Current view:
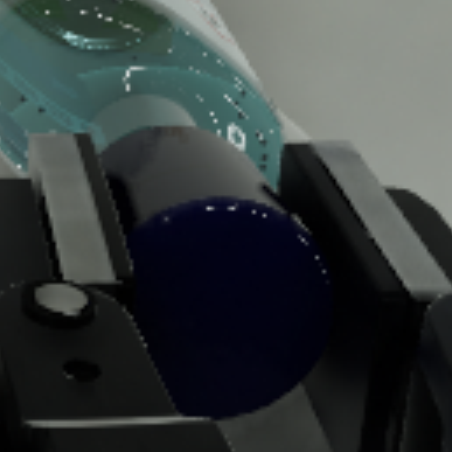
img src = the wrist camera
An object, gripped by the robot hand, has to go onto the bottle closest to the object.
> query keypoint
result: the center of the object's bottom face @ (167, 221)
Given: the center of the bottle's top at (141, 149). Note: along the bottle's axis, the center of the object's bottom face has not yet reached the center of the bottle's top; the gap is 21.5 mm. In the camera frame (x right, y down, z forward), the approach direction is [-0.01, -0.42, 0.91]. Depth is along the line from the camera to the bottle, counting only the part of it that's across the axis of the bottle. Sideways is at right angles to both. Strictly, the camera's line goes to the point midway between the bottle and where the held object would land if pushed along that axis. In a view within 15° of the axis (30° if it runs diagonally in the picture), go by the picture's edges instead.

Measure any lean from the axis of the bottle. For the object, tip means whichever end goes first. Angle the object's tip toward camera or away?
toward

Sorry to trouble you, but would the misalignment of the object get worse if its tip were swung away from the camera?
Yes

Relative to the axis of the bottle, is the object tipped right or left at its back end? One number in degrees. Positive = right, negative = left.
2

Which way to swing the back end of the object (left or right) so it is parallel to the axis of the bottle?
left

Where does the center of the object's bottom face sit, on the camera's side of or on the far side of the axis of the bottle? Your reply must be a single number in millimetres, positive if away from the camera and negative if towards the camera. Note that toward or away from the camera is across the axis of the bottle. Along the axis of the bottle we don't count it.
-0.8

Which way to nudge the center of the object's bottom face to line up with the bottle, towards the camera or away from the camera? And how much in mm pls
away, 0.8 mm
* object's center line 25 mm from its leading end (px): (212, 309)
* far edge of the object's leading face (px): (201, 307)
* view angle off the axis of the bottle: 27°
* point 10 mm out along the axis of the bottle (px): (154, 182)
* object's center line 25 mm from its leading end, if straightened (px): (211, 336)
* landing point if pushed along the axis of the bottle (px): (137, 144)
